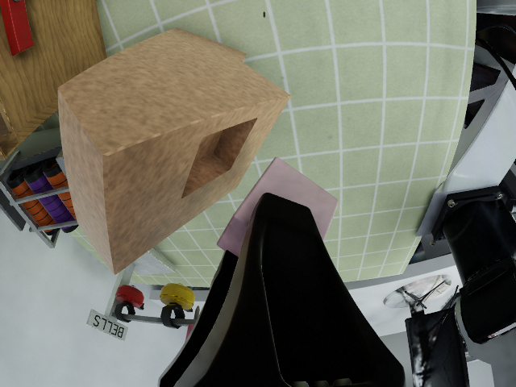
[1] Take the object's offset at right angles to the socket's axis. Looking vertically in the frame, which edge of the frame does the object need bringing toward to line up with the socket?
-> The top edge
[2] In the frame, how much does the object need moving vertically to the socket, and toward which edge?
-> 8 mm, toward the top edge
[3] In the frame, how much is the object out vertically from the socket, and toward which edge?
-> 8 mm, toward the bottom edge
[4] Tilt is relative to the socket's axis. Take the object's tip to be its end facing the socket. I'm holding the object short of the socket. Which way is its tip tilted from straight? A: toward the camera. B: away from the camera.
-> A
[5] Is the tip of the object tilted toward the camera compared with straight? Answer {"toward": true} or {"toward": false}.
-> {"toward": true}
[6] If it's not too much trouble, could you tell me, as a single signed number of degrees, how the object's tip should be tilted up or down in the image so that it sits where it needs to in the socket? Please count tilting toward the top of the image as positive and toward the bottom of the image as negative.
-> +8°
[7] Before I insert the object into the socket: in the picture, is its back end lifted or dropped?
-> Lifted
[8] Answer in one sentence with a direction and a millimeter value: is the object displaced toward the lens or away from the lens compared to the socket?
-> It is displaced 6 mm toward the lens.
